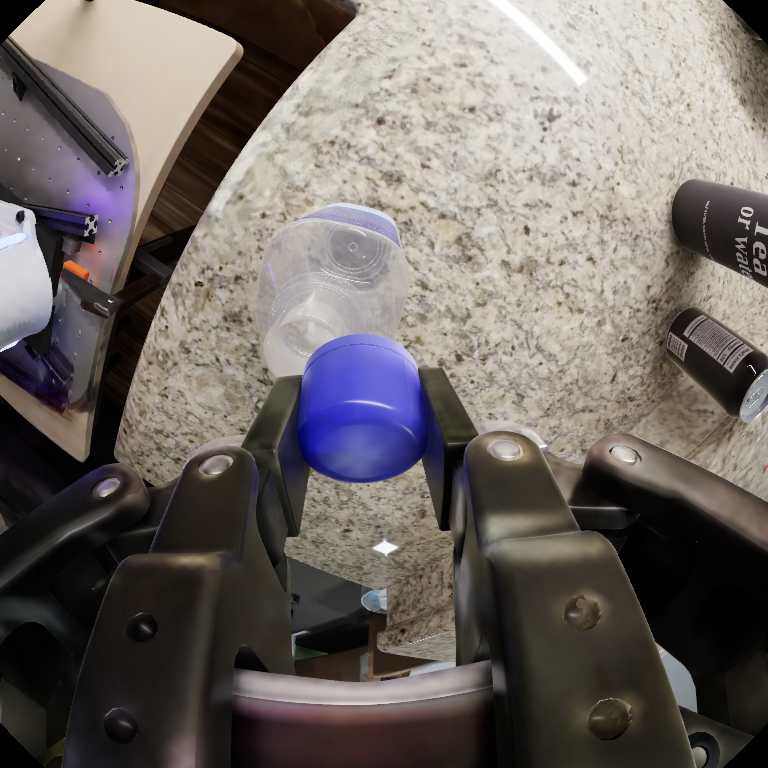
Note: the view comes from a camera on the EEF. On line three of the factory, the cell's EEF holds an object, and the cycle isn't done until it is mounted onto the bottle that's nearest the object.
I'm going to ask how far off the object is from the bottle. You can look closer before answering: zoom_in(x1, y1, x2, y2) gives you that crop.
zoom_in(180, 180, 510, 510)
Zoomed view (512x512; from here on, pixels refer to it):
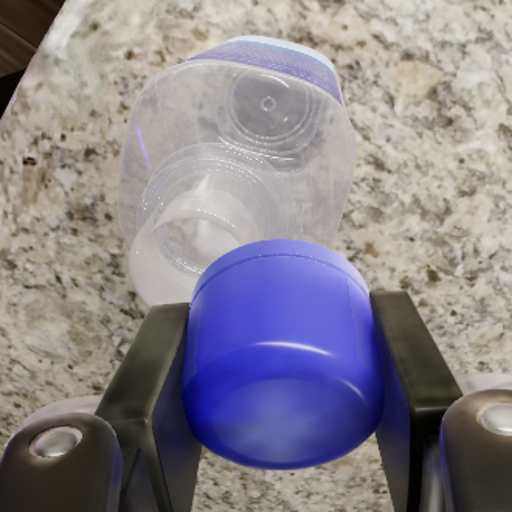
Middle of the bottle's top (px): (192, 271)
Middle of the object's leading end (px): (280, 312)
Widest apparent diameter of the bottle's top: 134 px
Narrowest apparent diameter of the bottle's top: 116 px
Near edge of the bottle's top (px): (206, 210)
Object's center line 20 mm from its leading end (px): (283, 406)
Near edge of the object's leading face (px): (307, 240)
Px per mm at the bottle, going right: 5.3
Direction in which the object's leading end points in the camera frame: [-0.06, -0.68, 0.73]
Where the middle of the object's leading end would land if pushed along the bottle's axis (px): (284, 282)

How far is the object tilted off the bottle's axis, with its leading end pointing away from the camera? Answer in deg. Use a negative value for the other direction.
-9

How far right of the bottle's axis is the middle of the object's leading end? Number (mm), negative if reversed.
17.0
